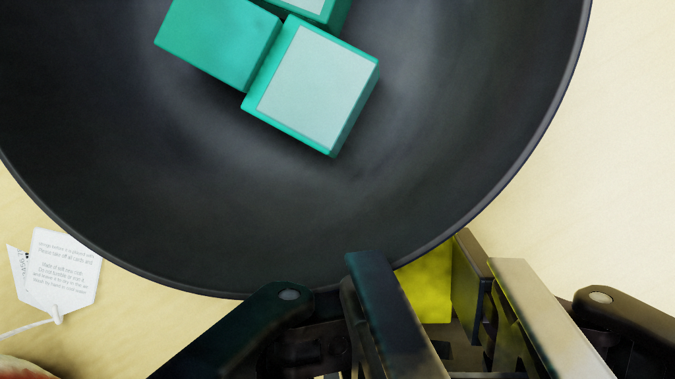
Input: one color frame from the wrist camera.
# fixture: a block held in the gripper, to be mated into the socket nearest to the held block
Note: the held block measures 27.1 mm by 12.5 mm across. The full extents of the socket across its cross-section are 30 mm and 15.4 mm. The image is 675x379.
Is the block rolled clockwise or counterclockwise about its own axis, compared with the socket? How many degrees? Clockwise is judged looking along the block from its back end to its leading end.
Counterclockwise, 17°
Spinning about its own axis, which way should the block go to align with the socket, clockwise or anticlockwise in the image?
It should go clockwise.
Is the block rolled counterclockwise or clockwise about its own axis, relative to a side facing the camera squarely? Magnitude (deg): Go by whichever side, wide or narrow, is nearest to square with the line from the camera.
Counterclockwise, 18°
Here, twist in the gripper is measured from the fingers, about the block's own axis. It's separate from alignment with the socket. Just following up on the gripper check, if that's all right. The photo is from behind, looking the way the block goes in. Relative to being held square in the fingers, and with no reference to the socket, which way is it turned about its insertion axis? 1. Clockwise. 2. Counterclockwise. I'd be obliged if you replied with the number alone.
2
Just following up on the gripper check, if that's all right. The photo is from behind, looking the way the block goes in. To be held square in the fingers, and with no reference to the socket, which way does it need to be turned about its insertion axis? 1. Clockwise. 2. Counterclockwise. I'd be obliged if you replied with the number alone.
1
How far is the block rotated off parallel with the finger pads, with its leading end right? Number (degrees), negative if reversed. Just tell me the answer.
-2
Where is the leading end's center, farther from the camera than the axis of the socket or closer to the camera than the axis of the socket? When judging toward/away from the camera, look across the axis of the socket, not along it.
Farther
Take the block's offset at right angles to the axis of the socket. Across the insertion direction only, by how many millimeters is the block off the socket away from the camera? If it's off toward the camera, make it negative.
+6.0 mm
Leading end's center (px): [406, 317]
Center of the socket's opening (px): [405, 345]
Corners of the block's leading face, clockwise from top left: [363, 311], [438, 311], [451, 324], [371, 324]
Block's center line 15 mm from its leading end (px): [409, 274]
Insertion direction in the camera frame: [-0.05, 1.00, 0.08]
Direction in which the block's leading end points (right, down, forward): [-0.05, 0.99, 0.10]
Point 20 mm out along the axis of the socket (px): [408, 285]
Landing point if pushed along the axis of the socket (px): [405, 338]
